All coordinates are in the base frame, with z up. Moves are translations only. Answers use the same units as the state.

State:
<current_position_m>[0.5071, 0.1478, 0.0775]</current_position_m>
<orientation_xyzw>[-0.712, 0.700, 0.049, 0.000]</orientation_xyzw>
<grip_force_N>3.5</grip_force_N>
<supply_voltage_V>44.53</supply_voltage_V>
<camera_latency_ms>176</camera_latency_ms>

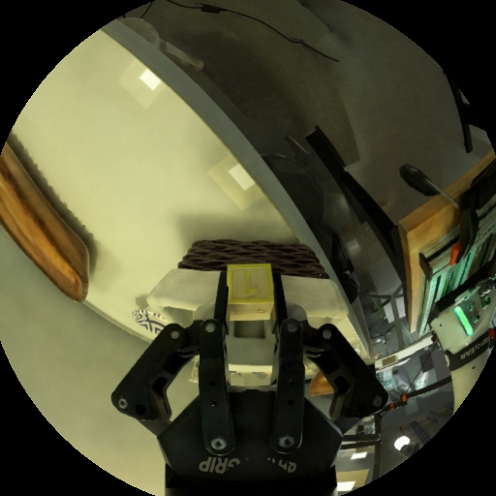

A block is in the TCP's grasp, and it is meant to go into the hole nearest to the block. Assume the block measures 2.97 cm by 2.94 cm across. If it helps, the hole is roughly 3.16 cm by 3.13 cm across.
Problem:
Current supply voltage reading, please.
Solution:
44.53 V
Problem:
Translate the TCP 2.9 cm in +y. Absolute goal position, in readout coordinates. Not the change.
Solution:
[0.5071, 0.1768, 0.0775]
